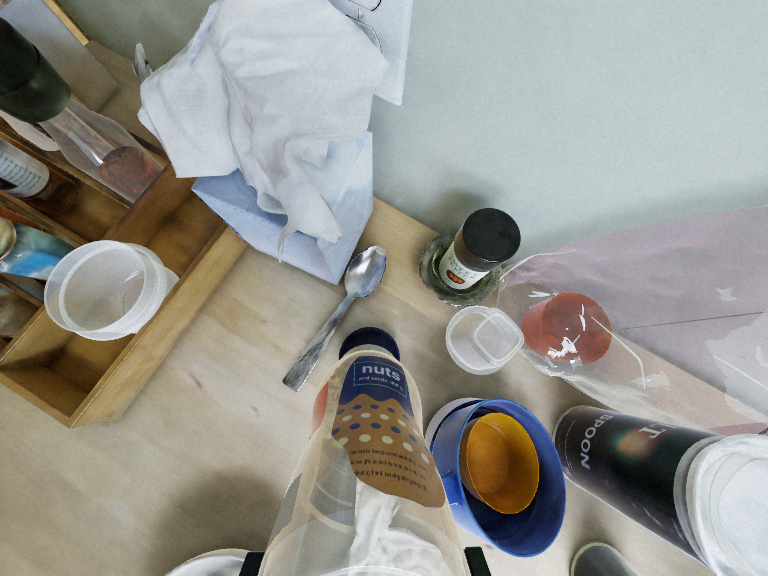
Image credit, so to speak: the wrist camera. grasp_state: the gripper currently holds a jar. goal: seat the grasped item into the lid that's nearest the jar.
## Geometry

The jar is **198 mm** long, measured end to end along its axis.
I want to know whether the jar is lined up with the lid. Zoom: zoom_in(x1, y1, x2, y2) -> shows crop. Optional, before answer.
zoom_in(140, 126, 590, 576)
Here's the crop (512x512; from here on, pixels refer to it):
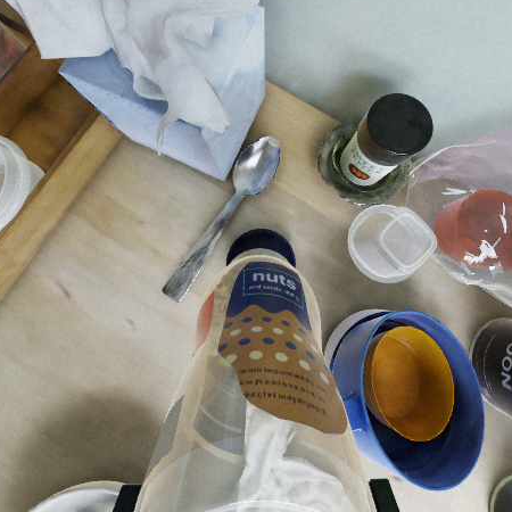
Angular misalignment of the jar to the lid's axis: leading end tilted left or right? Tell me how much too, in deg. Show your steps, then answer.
Leading end at (259, 282)
50 mm back along its center line: (259, 313)
If it were straight, that would be at (259, 285)
The difference has a component of 0.4 px right
At about 1.41 px/mm, that's 0.4 / 1.41 = 0.3 mm
Its back end leans asin(0.3 / 50) = 0° that way
=> 0 degrees
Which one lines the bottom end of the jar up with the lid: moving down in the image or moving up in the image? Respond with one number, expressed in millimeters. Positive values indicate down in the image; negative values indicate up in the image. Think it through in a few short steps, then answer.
Leading end at (259, 282), lid at (261, 263)
Gap along the axis ≈ 26.5 mm
Pushed straight in, it lands at (260, 280)
Its miss has a component of 17.3 px down in the image
Scale that way ≈ 1.1 px/mm
Offset = 17.3 / 1.1 = 15.7 mm
=> -15.7
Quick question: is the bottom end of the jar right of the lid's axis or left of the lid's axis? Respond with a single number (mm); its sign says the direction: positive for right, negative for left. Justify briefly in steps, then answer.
Leading end at (259, 282), lid at (261, 263)
Gap along the axis ≈ 26.5 mm
Pushed straight in, it lands at (260, 280)
Its miss has a component of 0.8 px left
Scale that way ≈ 1.06 px/mm
Offset = 0.8 / 1.06 = 0.8 mm
=> -0.8
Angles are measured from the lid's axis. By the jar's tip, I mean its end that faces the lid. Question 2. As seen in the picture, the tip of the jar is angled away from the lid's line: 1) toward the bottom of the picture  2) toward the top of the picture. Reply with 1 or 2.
2
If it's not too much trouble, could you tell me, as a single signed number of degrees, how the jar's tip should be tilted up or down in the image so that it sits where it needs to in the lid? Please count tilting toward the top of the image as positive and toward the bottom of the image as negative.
-22°
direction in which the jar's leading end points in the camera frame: [-0.04, -0.15, 0.99]
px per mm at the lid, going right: 1.1
